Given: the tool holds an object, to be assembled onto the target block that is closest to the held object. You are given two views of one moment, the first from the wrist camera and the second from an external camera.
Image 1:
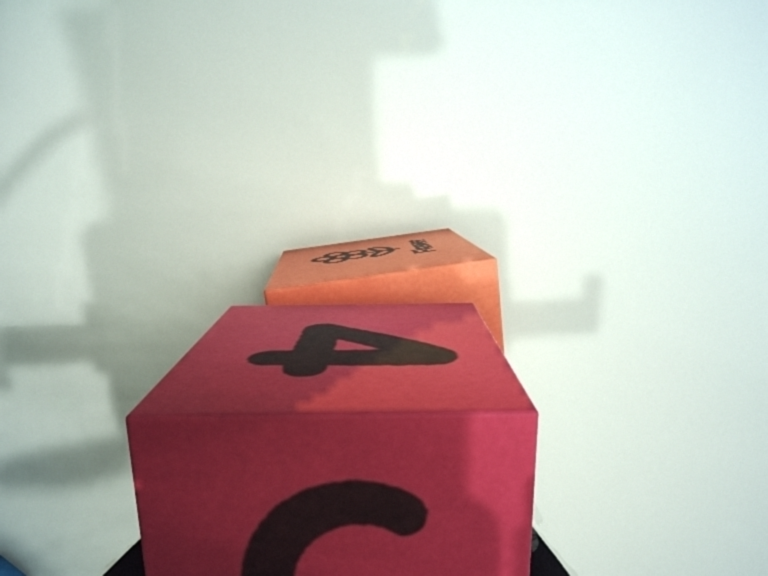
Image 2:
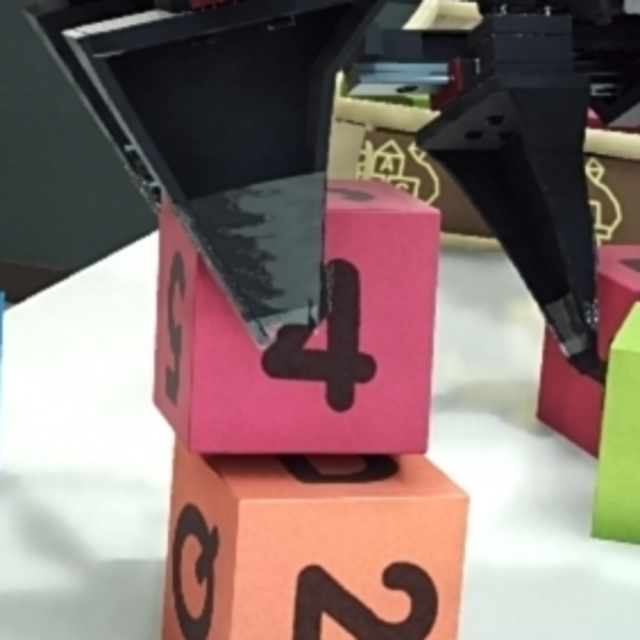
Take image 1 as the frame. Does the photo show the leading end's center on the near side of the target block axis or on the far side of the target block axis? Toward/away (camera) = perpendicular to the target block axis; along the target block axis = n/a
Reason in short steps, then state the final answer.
Image 1: leading end at (354, 414), target block at (395, 381)
Image 2: leading end at (285, 428), target block at (318, 459)
Let g be the gap along the axis, d the offset away from image 1's camera, and s the offset to the right in image 1
s ≈ -10.1 mm
In image 1 it looks 4.3 mm out along the axis: 0.4 g + 0.91 d + 0.09 s = 4.3
In image 2 it looks 6.1 mm out along the axis: 0.96 g - 0.11 d - 0.27 s = 6.1
Solving: g = 4.0 mm, d = 4.0 mm
Final answer: far side
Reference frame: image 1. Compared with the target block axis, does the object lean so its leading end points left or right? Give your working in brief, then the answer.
Leading end at (354, 414)
30 mm back along its center line: (347, 497)
If it were straight, that would be at (362, 495)
The difference has a component of 15.9 px left
At about 6.1 px/mm, that's 15.9 / 6.1 = 2.6 mm
Its rear end leans asin(2.6 / 30) = 5° that way, so its leading end points right
Final answer: right
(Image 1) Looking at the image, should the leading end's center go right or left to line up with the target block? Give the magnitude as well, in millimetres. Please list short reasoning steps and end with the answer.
Leading end at (354, 414), target block at (395, 381)
Gap along the axis ≈ 3.9 mm
Pushed straight on, it lands at (354, 407)
Its miss has a component of 45.4 px left
Scale that way ≈ 4.51 px/mm
Offset = 45.4 / 4.51 = 10.1 mm
Final answer: 10.1 mm right
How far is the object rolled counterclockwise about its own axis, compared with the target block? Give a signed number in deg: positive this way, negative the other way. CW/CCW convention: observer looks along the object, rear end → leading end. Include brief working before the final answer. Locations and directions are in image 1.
Across its leading end, its midline runs from (238, 416) to (470, 413)
Matched to the target block, that would run from (240, 428) to (470, 401)
So it's rolled about 6° clockwise
Final answer: -6
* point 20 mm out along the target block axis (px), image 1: (407, 422)
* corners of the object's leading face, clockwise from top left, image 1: (230, 304), (474, 302), (468, 514), (246, 517)
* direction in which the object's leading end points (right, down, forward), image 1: [-0.01, -0.24, 0.97]
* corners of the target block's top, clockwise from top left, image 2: (172, 427), (390, 422), (472, 494), (238, 500)
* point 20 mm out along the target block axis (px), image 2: (325, 368)
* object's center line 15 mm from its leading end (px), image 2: (288, 359)
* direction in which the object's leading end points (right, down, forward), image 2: [-0.03, 0.98, 0.18]
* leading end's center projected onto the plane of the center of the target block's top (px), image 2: (284, 446)
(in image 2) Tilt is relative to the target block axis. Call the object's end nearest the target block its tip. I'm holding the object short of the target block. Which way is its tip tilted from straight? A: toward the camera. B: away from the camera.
A
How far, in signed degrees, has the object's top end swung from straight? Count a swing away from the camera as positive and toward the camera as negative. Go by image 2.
+5°
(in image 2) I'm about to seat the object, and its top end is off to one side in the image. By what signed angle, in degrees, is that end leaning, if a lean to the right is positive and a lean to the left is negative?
-2°
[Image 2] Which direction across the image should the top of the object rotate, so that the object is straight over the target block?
Right
